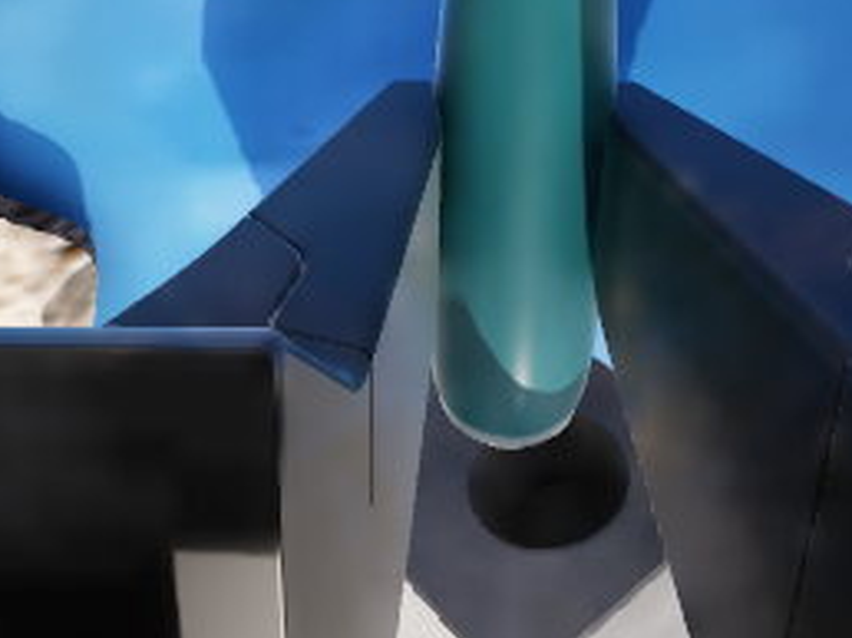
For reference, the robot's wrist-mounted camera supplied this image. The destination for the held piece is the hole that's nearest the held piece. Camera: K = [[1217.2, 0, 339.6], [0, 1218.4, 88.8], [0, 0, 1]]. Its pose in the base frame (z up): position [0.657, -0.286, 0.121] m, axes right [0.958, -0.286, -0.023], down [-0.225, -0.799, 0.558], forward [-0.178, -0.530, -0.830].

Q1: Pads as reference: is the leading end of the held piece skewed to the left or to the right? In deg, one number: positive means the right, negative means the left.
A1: 1

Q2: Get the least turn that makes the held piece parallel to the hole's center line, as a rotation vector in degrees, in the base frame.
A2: [-1, 0, 14]

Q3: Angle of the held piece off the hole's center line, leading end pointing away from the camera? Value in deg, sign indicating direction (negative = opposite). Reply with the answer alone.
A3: 3

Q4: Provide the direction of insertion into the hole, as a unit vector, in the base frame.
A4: [0.00, -1.00, 0.00]

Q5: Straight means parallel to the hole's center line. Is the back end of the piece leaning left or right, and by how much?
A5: Right, 14°

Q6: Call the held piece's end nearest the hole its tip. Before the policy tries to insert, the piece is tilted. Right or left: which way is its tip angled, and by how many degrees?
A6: Left, 14 degrees

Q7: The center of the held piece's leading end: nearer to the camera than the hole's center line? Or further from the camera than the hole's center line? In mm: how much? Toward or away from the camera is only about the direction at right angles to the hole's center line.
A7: nearer, 0.1 mm
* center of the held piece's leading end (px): [506, 405]
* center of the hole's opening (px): [547, 477]
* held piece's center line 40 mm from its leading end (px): [524, 80]
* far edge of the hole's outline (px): [527, 416]
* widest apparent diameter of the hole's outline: 163 px
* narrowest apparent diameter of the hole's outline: 135 px
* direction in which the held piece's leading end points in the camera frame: [0.04, 0.82, 0.57]
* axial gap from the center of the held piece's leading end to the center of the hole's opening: 12.5 mm
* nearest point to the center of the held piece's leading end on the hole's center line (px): [523, 400]
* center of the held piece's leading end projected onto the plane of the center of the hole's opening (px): [531, 482]
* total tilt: 14°
